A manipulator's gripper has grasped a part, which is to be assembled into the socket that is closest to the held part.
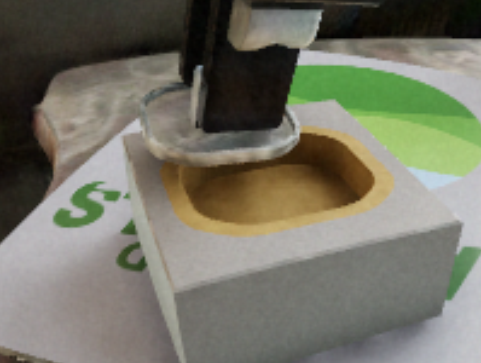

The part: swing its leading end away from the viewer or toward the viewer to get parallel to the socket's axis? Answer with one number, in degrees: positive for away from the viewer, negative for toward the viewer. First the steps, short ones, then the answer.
If it were straight, the part would be seen about 65° from end-on
It's seen about 56° from end-on
Its back end leans 65 - 56 = 9° toward the viewer, so its leading end points away from the viewer
Answer: -9
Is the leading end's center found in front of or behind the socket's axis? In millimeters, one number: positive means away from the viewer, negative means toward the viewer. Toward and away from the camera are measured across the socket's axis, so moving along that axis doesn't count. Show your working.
Leading end at (217, 124), socket at (275, 172)
Gap along the axis ≈ 6.4 mm
Pushed straight in, it lands at (218, 146)
Its miss has a component of 27.8 px away from the viewer
Scale that way ≈ 1.91 px/mm
Offset = 27.8 / 1.91 = 14.6 mm
Answer: 14.6
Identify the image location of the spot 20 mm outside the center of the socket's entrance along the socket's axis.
(277, 95)
